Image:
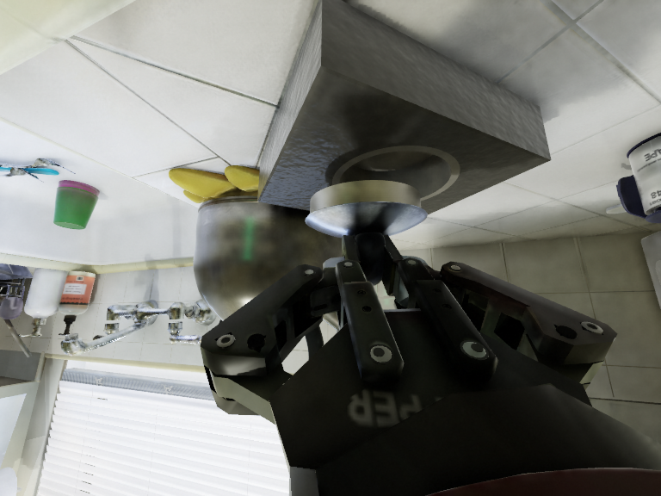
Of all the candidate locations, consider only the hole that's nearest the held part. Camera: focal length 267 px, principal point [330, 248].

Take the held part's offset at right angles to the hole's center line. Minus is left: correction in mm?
19.6 mm

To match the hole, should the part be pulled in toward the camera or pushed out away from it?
Pushed out

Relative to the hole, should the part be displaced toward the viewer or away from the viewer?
Away from the viewer

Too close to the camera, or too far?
Too close.

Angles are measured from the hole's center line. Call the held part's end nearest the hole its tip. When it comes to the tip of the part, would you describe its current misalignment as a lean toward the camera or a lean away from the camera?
Toward

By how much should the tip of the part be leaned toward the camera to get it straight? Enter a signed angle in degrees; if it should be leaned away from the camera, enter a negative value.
-5°
